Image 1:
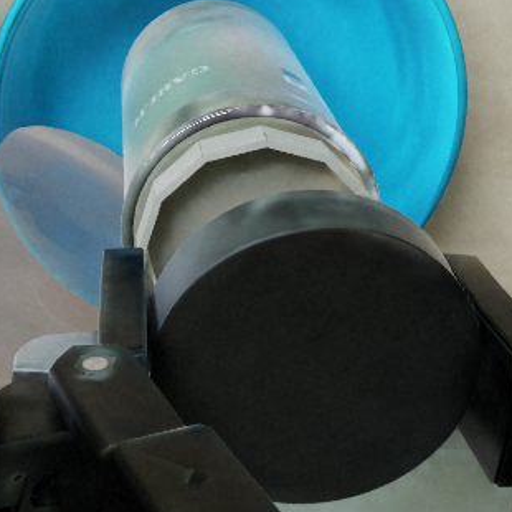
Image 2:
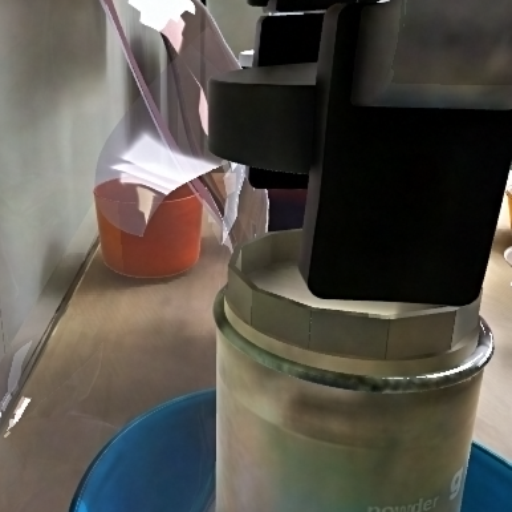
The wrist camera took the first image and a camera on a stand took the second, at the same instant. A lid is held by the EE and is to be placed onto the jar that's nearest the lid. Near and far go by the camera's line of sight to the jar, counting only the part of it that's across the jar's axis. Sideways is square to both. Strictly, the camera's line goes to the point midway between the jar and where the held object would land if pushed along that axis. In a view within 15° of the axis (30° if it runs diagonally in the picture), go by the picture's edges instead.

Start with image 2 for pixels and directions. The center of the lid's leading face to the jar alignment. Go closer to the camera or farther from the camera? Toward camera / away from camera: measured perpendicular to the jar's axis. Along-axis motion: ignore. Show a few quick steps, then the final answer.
Image 2: leading end at (353, 142), jar at (344, 264)
Image 1: leading end at (300, 331), jar at (258, 253)
Let g be the gap along the axis, d the offset away from image 2's camera, and s the offset to the right in image 2
s ≈ -0.3 mm
In image 2 it looks 21.2 mm out along the axis: 0.93 g + 0.37 d = 21.2
In image 1 it looks 2.7 mm across the axis (right is positive): -0.8 d + 0.6 s = 2.7
Solving: g = 24.2 mm, d = -3.6 mm
Final answer: farther

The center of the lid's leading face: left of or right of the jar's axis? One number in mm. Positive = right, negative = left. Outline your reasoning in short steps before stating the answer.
Leading end at (353, 142), jar at (344, 264)
Gap along the axis ≈ 24.3 mm
Pushed straight on, it lands at (342, 271)
Its miss has a component of 1.6 px left
Scale that way ≈ 5.79 px/mm
Offset = 1.6 / 5.79 = 0.3 mm
Final answer: -0.3

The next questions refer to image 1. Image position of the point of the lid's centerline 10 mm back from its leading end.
(312, 367)

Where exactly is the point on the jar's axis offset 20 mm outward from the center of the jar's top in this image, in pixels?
(275, 310)

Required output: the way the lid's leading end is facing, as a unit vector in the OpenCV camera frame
[-0.01, -0.43, 0.90]

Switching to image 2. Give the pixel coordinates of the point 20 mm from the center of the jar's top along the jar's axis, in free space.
(353, 162)

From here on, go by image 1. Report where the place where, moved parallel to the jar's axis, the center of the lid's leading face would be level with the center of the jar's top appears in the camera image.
(276, 260)

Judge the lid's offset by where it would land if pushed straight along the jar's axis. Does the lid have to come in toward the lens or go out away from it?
in
